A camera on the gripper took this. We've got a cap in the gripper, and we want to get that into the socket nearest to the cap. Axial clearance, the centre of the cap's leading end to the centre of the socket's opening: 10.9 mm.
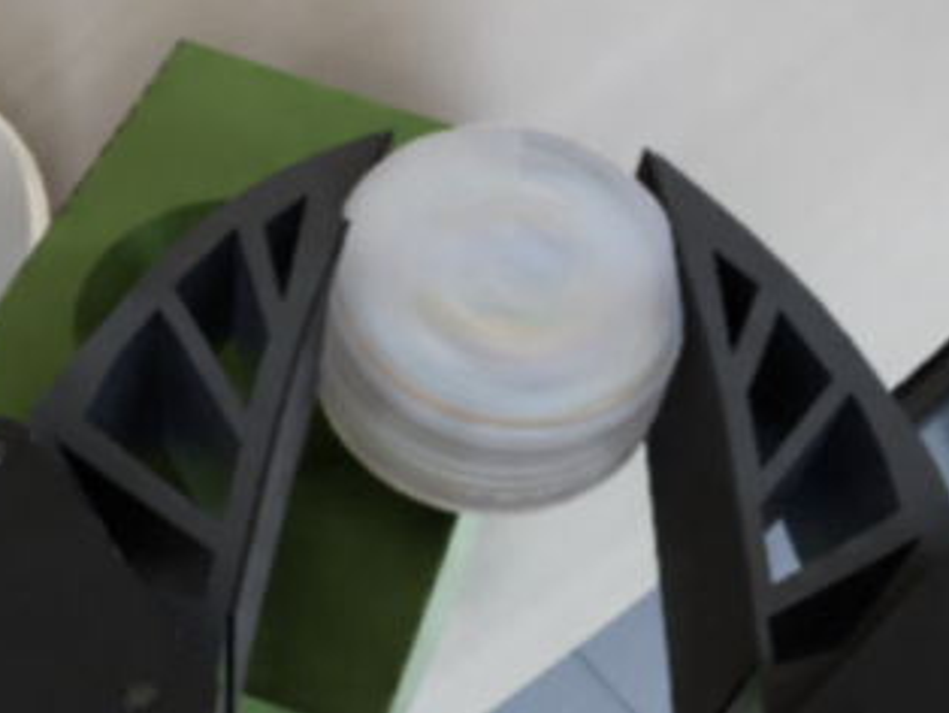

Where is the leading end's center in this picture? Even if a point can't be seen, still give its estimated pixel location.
[487, 355]

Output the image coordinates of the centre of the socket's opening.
[250, 329]

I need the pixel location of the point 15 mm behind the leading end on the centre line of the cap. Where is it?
[506, 292]

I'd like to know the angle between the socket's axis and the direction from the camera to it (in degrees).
37

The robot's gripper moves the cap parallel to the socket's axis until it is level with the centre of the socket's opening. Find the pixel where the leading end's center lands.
[474, 408]

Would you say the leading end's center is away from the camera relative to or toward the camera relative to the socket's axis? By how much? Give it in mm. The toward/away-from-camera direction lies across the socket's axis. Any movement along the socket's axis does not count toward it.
6.9 mm toward

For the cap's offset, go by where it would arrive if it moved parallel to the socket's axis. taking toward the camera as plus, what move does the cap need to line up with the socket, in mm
-6.9 mm

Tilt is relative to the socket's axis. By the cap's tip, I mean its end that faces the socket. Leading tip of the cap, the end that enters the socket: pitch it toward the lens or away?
Toward the lens

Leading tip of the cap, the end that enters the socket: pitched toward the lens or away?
Away
